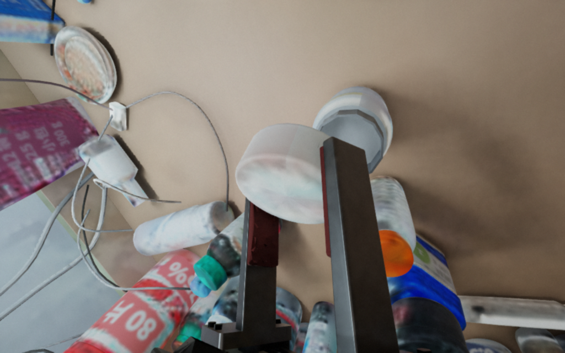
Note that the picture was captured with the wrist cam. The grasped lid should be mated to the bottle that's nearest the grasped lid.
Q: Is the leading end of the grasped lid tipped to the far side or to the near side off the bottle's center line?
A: Near side
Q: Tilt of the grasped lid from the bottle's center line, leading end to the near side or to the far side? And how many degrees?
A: Near side, 26 degrees
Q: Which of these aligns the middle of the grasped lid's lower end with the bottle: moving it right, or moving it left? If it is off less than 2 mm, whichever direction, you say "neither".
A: Right
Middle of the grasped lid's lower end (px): [299, 163]
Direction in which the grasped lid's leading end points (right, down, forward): [0.30, -0.77, 0.56]
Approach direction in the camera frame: [0.31, -0.41, 0.86]
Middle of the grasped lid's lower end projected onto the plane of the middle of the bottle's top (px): [317, 137]
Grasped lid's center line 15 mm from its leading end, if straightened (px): [290, 175]
